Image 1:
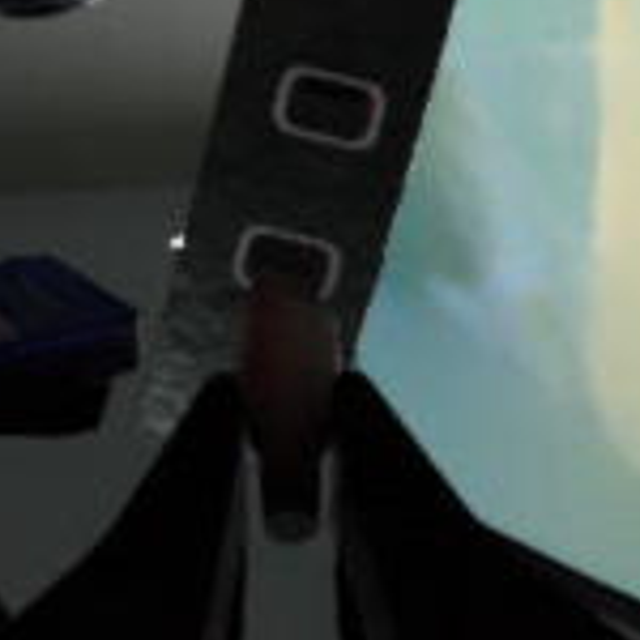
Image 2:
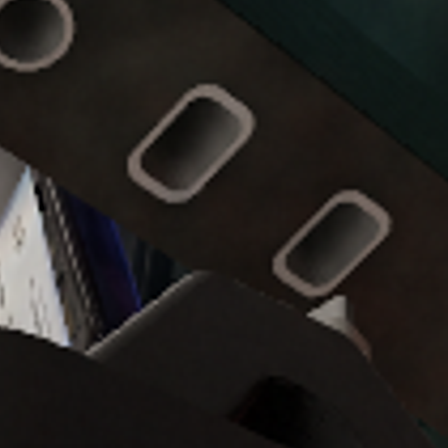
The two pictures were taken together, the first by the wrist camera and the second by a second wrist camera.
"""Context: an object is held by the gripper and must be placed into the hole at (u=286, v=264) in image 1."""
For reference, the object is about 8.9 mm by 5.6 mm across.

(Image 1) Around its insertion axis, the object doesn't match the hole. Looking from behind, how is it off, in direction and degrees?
Clockwise by 10°
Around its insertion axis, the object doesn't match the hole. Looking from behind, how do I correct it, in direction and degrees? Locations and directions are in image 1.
Counter-clockwise by 10°
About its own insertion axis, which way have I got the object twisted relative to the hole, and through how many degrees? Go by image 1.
Clockwise, through 10 degrees.
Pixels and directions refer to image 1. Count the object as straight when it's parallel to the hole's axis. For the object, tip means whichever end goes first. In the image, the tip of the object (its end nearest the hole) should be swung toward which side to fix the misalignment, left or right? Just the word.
right
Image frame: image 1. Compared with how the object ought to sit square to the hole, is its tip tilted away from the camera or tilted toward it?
Toward it
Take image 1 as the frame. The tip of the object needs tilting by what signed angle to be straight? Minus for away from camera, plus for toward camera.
-15°
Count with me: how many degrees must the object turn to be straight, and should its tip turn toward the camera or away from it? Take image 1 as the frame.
15 degrees, away from the camera.
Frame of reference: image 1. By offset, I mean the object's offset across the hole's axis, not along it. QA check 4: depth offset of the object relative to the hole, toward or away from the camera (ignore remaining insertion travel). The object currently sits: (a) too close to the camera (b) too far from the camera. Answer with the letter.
a
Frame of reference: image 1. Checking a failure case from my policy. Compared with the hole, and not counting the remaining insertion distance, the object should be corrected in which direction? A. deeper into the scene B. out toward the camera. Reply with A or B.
A
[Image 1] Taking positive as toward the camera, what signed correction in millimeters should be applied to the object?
-8 mm
